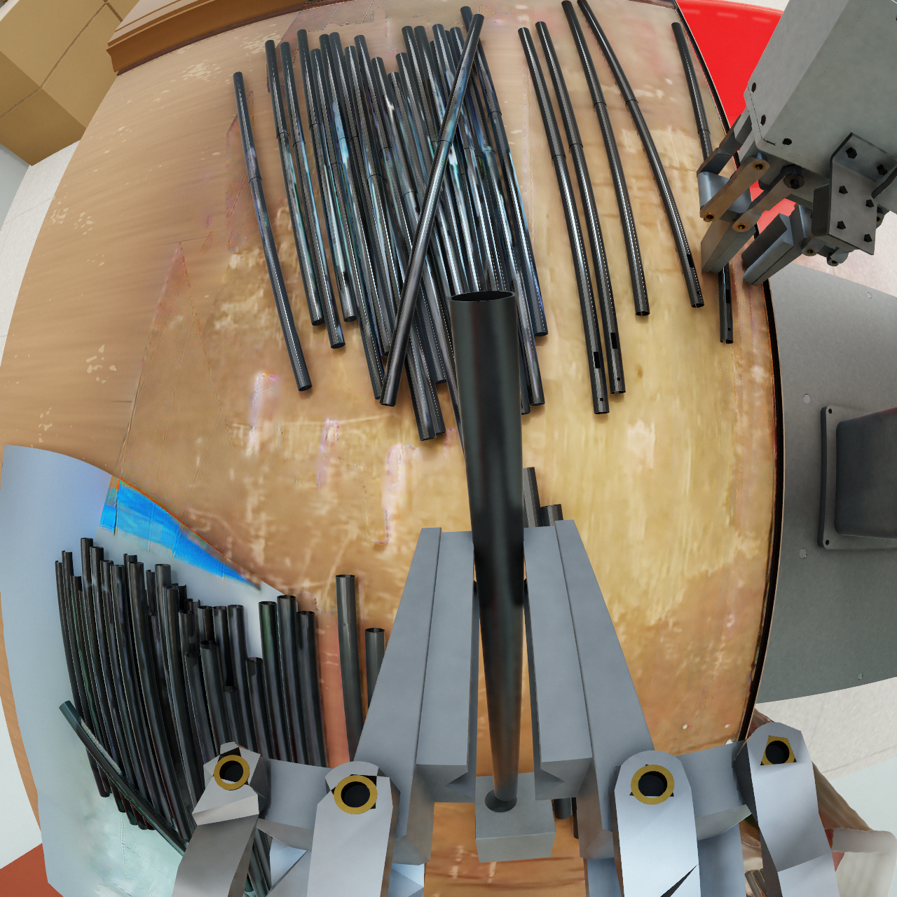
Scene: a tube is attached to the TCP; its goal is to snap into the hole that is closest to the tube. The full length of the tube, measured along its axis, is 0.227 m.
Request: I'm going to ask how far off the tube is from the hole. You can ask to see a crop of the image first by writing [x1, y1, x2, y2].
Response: [450, 740, 560, 850]
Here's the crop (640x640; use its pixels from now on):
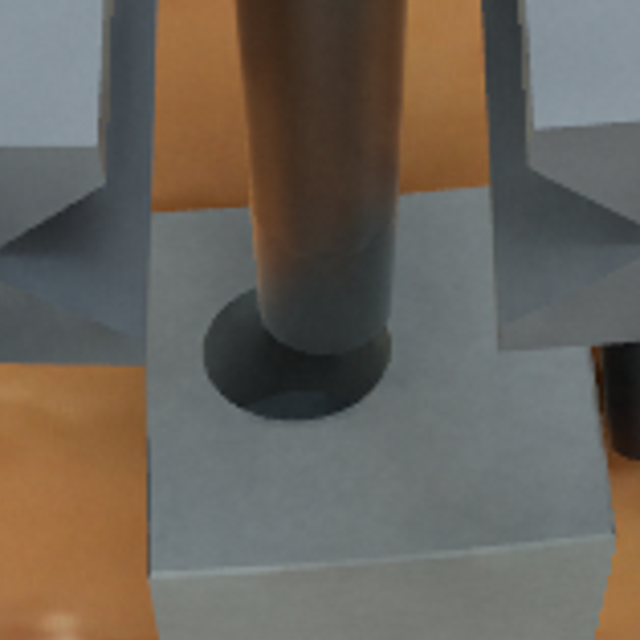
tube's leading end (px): [326, 303]
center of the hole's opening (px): [296, 349]
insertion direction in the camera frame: [0.10, 0.93, 0.34]
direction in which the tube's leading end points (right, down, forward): [0.10, 0.87, 0.48]
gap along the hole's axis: 18 mm
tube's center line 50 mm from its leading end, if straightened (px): [318, 16]
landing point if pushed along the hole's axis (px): [327, 382]
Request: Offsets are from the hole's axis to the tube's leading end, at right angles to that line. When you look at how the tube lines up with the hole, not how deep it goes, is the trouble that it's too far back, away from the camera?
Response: No
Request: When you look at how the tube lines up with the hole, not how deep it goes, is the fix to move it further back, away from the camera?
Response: Yes
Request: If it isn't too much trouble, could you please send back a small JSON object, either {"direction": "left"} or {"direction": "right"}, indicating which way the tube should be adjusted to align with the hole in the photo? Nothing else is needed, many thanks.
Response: {"direction": "left"}
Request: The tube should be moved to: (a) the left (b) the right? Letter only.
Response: a
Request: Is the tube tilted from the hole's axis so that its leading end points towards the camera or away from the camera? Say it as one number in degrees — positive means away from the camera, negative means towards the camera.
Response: 9
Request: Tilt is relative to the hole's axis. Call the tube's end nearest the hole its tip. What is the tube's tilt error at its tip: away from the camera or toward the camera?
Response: The tip is off by 9° away from the camera.
